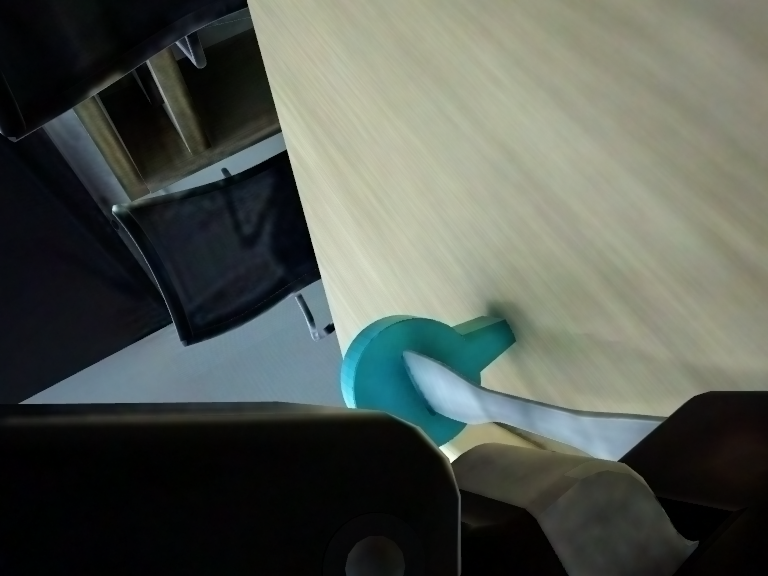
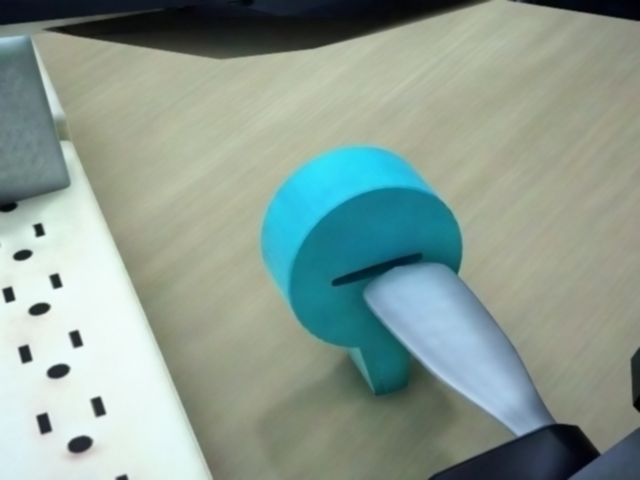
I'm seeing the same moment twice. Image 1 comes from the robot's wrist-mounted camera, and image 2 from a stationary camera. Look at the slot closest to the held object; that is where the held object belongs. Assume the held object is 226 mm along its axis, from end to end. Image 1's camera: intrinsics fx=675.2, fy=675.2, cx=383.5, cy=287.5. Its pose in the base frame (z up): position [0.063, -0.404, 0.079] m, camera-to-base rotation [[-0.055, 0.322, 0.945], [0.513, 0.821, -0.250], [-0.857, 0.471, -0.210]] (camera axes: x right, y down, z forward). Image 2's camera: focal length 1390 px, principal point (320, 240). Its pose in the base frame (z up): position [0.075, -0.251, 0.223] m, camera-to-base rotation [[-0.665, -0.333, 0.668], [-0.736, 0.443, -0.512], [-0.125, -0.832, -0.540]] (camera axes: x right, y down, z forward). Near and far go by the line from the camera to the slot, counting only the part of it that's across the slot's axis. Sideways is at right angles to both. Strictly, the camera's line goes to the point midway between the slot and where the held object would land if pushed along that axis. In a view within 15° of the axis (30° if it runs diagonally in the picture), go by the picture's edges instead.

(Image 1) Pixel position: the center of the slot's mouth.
(418, 385)

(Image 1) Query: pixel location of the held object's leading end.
(415, 378)

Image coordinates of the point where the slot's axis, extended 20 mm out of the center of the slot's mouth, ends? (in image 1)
(438, 395)

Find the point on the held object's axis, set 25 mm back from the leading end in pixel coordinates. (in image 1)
(441, 386)

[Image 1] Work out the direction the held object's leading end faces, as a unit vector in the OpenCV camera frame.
[-0.27, 0.04, 0.96]

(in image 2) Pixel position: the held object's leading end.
(396, 269)

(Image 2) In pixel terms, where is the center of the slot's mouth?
(377, 269)

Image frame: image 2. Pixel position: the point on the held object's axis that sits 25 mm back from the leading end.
(443, 327)

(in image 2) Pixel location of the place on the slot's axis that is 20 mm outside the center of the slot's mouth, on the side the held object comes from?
(410, 313)

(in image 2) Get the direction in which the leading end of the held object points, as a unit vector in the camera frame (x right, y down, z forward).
[-0.37, -0.50, 0.78]

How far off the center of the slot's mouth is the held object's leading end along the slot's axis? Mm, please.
2.9 mm

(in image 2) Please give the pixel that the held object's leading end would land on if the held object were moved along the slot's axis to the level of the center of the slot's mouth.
(391, 263)

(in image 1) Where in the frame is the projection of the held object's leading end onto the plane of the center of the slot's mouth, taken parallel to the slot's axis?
(412, 376)

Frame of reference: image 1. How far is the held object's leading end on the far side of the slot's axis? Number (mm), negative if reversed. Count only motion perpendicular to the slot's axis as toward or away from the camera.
-3.3

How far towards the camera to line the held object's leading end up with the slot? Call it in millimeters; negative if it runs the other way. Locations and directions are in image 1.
-3.3

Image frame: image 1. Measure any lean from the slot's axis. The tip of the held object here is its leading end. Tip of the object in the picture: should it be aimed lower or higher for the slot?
higher

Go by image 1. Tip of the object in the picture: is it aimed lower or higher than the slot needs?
lower

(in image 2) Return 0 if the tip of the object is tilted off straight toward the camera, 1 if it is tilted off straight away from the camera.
0

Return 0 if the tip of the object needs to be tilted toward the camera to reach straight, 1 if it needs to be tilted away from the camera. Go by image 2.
1
